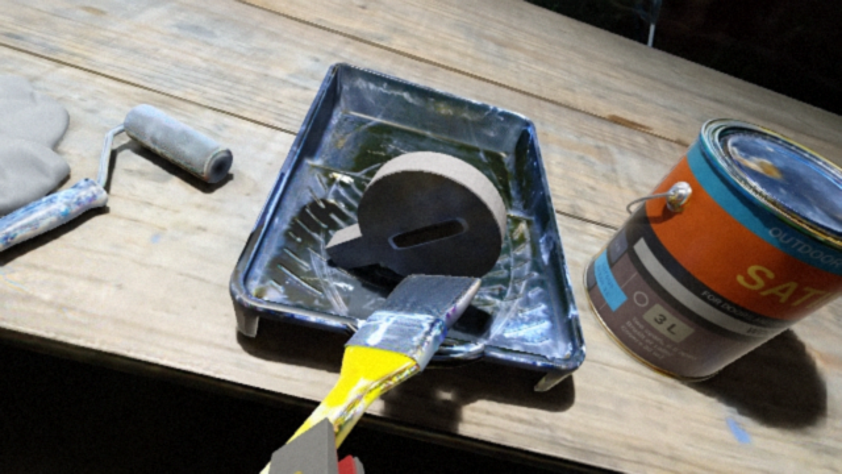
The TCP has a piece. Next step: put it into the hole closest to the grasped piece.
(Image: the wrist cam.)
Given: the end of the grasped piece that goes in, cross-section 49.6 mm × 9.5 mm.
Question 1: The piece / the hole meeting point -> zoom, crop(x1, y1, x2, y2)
crop(190, 34, 630, 474)
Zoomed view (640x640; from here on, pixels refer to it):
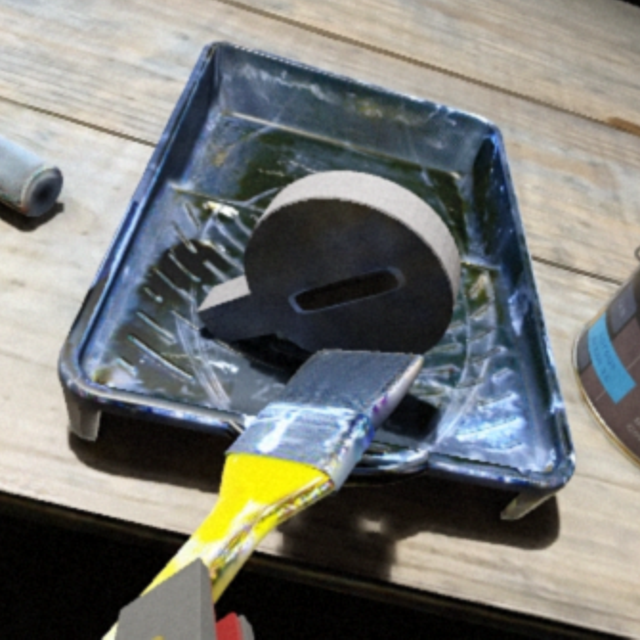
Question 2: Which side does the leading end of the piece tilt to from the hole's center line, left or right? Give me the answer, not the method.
right
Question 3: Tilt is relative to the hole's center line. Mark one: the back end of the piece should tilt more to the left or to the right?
right
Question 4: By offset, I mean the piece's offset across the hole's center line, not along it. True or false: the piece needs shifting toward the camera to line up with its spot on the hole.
True
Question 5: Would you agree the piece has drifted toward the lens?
No
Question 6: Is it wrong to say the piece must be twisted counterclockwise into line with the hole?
No
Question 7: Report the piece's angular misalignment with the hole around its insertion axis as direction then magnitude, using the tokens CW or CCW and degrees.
CW 9
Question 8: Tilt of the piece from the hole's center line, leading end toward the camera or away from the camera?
away
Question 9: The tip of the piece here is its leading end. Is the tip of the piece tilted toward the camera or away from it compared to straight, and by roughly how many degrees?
Away from the camera, 3°
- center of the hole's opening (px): [344, 291]
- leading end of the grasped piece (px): [370, 355]
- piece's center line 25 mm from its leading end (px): [340, 393]
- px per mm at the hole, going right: 2.3
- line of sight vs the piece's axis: 46°
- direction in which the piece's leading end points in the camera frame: [0.49, -0.50, 0.72]
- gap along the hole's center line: 27.1 mm
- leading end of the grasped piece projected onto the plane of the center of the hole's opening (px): [385, 311]
